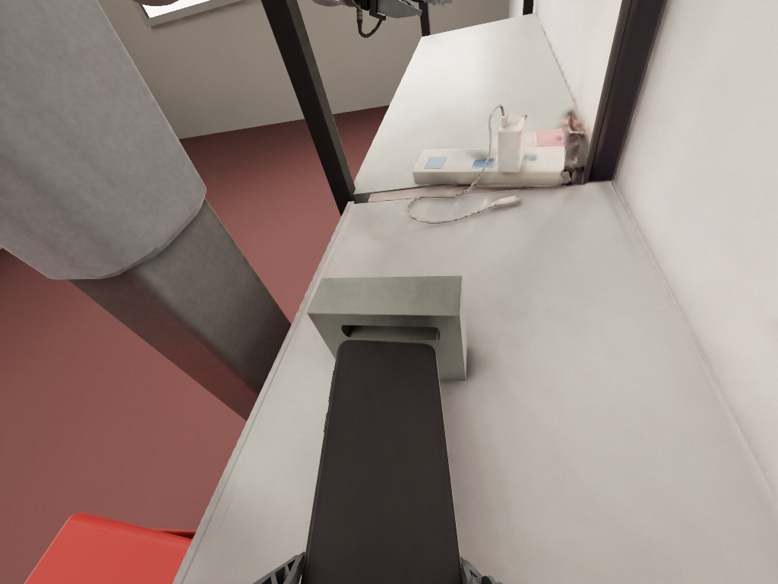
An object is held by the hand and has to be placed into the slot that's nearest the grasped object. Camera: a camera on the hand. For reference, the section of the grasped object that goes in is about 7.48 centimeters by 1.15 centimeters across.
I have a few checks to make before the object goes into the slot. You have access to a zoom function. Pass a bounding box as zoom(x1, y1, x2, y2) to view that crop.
zoom(180, 194, 570, 584)
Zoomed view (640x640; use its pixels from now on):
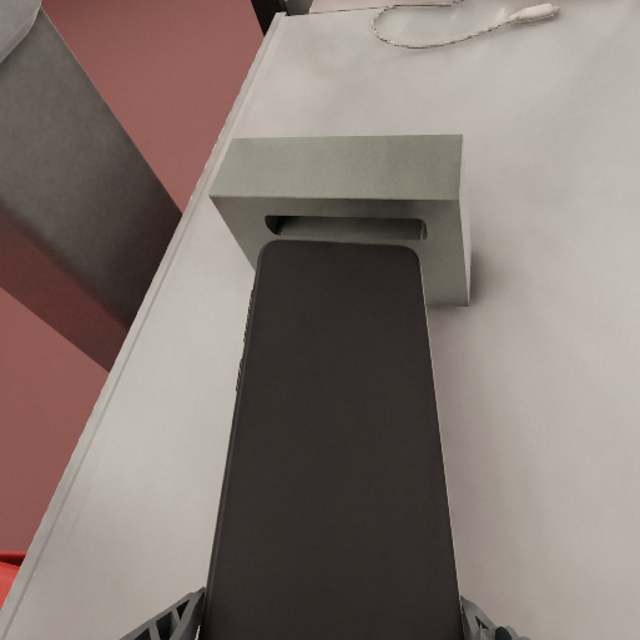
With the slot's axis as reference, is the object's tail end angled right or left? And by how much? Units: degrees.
9° right
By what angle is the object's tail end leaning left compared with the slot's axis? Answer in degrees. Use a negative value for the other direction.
-9
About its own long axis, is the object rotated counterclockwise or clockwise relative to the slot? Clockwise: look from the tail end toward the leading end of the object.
Clockwise
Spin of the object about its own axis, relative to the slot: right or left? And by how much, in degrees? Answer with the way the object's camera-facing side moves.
15° right
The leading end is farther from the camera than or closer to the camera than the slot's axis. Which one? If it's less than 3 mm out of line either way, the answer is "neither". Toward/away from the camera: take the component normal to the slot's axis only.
neither
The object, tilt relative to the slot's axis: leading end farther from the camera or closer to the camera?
Farther
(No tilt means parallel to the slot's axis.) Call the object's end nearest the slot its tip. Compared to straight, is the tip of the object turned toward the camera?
No
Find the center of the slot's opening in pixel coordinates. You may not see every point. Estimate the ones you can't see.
(343, 227)
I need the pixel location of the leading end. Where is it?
(339, 246)
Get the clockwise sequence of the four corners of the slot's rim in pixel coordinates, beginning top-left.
(261, 214), (424, 218), (428, 240), (271, 235)
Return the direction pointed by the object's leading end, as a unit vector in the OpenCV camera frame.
[0.00, -0.67, 0.75]
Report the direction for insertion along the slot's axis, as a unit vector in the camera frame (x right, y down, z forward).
[0.18, -0.74, 0.65]
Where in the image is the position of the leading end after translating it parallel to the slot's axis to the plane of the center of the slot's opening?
(343, 227)
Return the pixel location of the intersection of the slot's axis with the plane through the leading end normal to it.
(339, 246)
